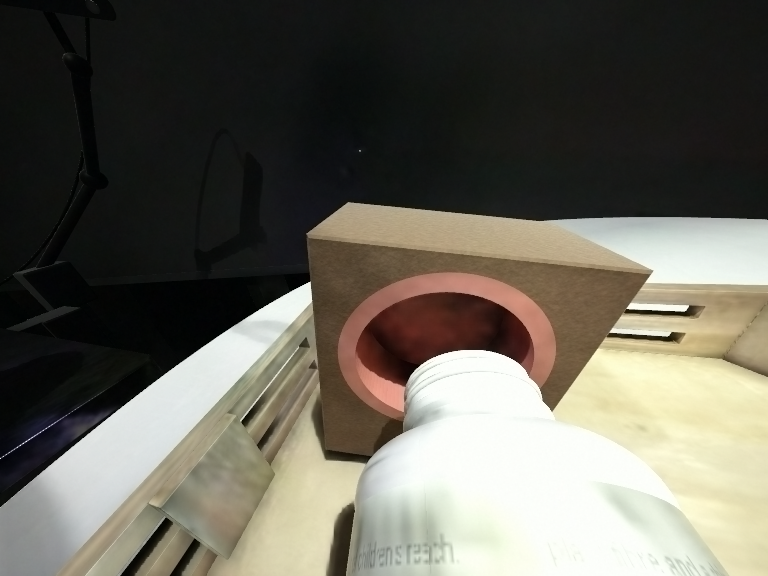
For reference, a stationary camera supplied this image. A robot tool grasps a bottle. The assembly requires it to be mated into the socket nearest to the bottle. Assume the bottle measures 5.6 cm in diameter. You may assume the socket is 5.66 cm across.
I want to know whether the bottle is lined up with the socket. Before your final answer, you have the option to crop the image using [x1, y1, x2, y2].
[350, 176, 750, 576]
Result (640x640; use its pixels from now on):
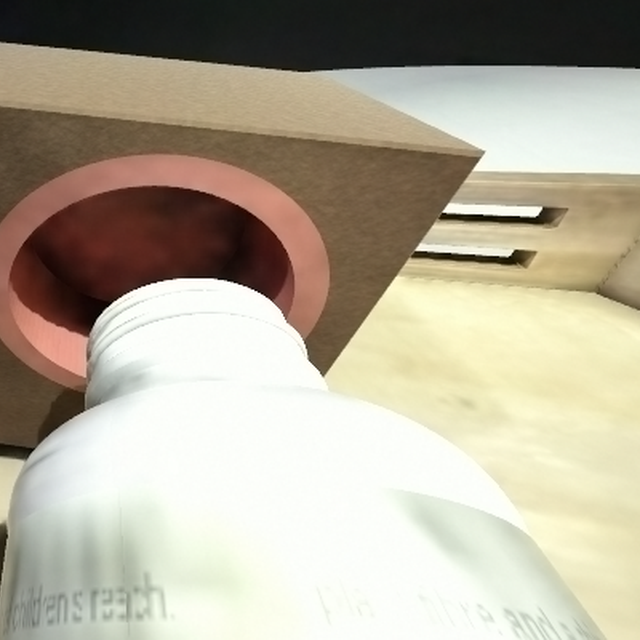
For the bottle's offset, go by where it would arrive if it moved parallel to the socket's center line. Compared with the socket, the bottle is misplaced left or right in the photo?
Right
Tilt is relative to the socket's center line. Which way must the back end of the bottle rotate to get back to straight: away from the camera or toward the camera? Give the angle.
Toward the camera, 4°
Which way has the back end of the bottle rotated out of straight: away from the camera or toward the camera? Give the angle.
Away from the camera, 4°
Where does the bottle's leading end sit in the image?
[184, 341]
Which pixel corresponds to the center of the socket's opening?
[144, 304]
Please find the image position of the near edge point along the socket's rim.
[118, 188]
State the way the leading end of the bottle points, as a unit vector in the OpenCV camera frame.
[0.08, -0.54, 0.84]
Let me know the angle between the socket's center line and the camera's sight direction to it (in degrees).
48
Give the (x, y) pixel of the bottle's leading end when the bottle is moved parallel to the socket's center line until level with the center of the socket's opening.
[176, 307]
